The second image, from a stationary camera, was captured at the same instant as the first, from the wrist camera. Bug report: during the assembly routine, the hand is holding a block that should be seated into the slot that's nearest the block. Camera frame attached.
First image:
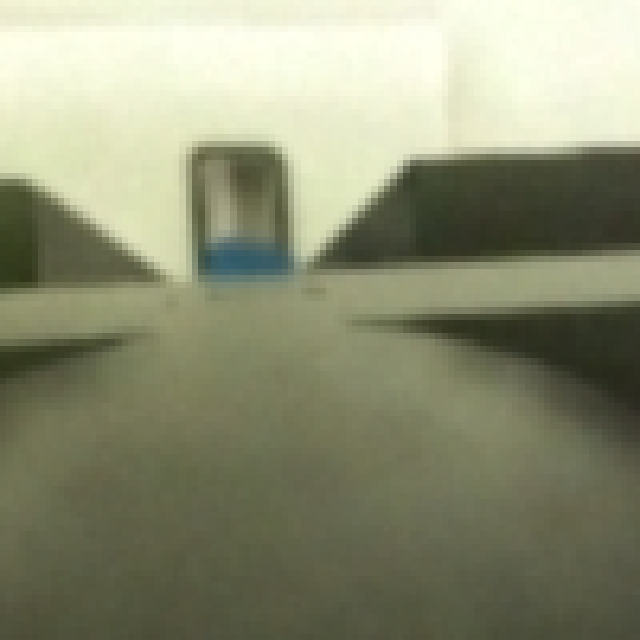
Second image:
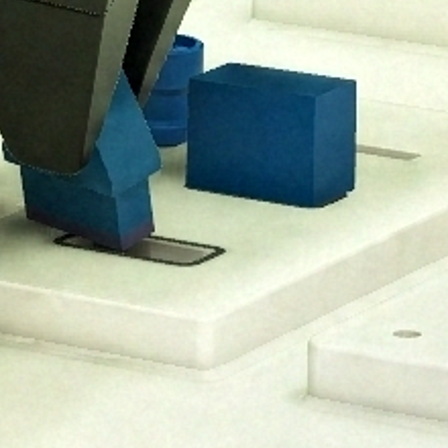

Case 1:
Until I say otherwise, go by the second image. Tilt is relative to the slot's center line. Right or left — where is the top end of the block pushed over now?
It is pushed over to the left.
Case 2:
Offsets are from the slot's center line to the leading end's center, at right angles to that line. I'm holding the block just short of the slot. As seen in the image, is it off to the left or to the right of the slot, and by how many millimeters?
To the left, 6.8 mm
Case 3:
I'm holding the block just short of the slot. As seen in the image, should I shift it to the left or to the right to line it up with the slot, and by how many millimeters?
To the right, 6.8 mm
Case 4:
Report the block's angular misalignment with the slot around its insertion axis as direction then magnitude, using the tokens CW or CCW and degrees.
CW 12
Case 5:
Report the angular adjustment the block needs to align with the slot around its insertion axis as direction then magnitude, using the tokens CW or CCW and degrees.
CCW 12
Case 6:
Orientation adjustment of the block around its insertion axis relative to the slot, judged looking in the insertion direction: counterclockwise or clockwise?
counterclockwise
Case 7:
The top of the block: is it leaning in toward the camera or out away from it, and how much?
In toward the camera, 13 degrees
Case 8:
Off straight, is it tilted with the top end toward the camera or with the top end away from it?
Top toward
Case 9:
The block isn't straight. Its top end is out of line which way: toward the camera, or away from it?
toward
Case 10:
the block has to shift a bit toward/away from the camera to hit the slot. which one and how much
toward, 4.7 mm
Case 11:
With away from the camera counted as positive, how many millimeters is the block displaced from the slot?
4.7 mm
